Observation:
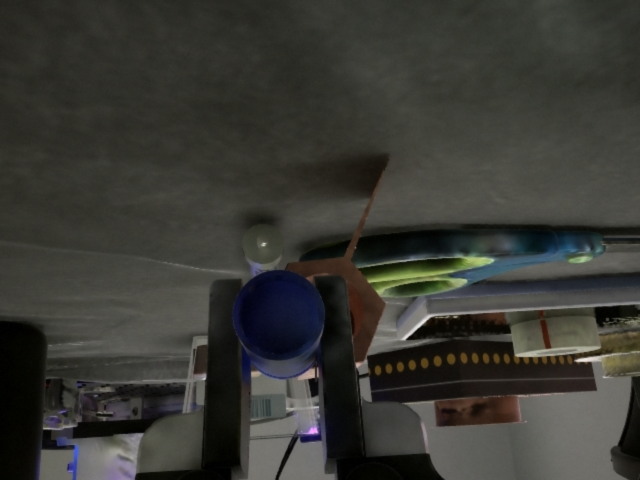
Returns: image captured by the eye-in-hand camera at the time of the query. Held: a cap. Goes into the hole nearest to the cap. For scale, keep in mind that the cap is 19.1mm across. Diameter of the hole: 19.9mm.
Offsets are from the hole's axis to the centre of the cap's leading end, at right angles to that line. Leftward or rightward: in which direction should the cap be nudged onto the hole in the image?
Rightward
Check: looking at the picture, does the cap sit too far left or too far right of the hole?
Too far left
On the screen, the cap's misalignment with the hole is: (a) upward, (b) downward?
(b) downward
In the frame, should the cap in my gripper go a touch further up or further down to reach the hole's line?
up
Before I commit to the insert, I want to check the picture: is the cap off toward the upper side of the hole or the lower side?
It's off toward the lower side in the picture.
